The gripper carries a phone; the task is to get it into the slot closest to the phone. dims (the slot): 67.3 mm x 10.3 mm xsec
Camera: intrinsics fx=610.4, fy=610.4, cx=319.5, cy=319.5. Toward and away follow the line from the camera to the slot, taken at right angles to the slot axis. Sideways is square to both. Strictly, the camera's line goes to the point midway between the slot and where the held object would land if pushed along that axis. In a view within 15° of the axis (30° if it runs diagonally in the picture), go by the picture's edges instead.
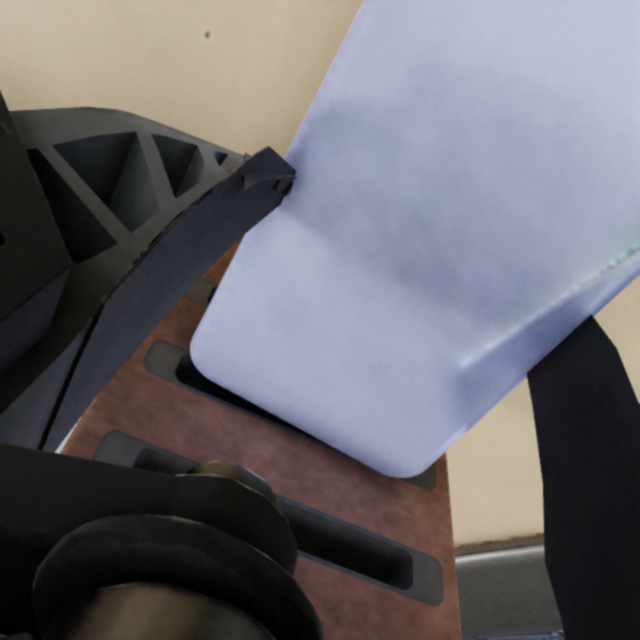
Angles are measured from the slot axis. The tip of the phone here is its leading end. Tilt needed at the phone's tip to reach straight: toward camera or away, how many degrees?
Toward, 3°
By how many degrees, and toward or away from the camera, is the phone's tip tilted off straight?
3 degrees, away from the camera.
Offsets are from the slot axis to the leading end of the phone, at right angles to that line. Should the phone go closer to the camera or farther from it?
Farther
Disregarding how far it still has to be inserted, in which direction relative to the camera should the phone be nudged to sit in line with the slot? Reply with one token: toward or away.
away
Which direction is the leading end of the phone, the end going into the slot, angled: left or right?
left
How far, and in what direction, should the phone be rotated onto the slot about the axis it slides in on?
6 degrees counterclockwise
